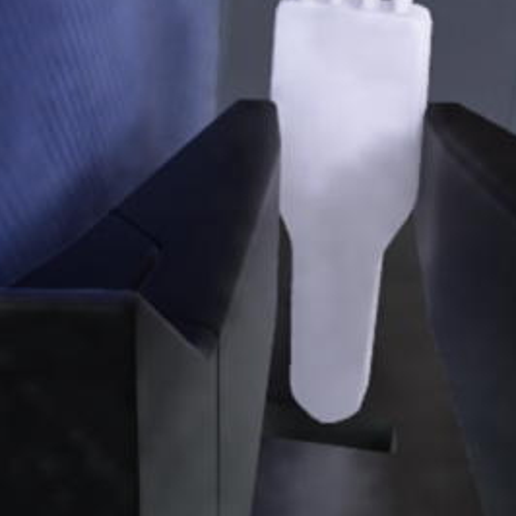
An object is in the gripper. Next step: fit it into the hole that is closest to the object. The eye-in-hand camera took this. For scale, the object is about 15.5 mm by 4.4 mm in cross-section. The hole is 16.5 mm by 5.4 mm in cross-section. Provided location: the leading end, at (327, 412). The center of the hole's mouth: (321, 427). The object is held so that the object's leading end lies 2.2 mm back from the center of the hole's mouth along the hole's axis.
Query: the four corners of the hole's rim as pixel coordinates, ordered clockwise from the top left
(252, 401), (395, 420), (395, 454), (246, 433)

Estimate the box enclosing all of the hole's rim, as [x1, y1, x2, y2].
[246, 401, 395, 454]

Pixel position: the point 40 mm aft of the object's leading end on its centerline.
(348, 91)

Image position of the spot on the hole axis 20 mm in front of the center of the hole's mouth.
(334, 276)

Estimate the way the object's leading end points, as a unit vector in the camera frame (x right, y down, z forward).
[-0.01, 0.93, 0.38]

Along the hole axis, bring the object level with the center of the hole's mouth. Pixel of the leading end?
(326, 428)

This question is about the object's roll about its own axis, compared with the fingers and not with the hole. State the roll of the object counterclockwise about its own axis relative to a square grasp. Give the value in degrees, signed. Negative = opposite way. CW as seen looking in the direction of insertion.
-19.3

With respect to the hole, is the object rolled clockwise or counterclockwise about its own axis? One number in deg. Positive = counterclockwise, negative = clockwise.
-11.5

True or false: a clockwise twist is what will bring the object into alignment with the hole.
False

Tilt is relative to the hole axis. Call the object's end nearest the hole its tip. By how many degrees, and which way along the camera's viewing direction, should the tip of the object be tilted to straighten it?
2.1° toward the camera

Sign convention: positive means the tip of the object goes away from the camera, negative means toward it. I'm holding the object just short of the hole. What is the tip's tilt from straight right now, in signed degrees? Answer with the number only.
2.1

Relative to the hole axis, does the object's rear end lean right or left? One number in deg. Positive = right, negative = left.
-0.9

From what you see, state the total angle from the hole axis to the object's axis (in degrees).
2.2 deg
